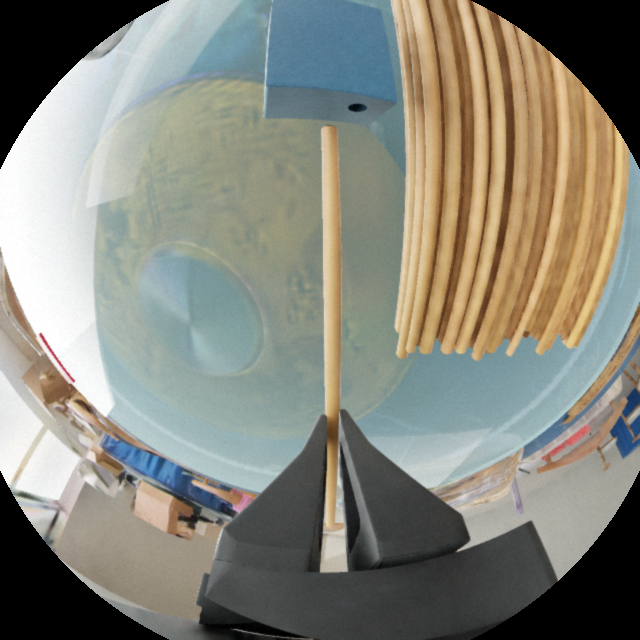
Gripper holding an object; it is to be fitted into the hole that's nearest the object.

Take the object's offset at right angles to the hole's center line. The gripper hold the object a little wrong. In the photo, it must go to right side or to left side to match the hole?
Right side
